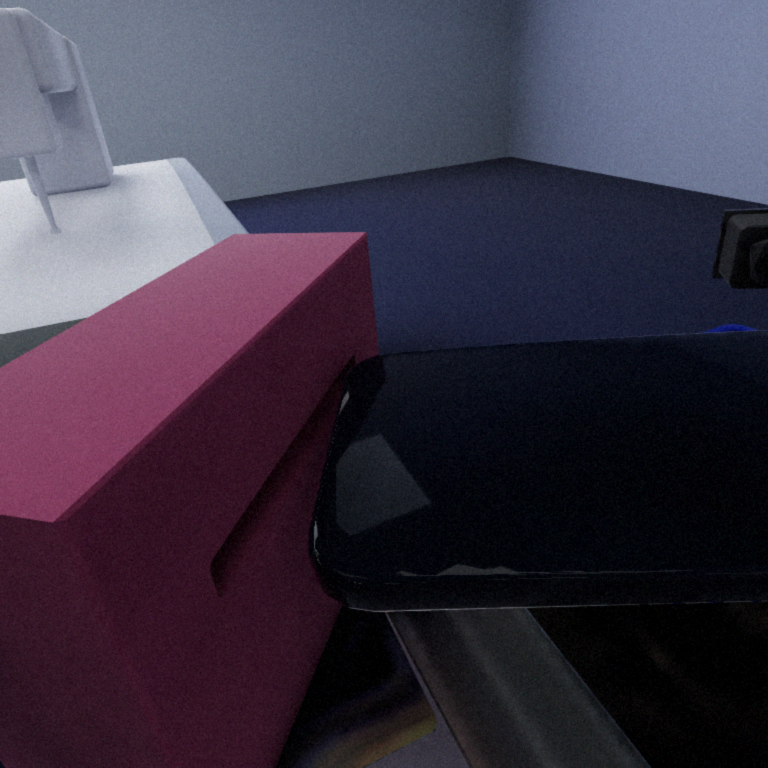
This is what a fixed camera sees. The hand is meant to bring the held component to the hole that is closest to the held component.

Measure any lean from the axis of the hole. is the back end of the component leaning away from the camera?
yes
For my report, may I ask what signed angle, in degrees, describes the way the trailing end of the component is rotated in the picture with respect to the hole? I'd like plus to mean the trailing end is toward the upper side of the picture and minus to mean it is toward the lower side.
+8°
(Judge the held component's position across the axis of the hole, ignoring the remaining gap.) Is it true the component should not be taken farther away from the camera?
No
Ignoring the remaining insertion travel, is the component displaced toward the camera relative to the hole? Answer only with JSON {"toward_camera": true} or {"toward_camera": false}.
{"toward_camera": true}
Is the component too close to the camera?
Yes.
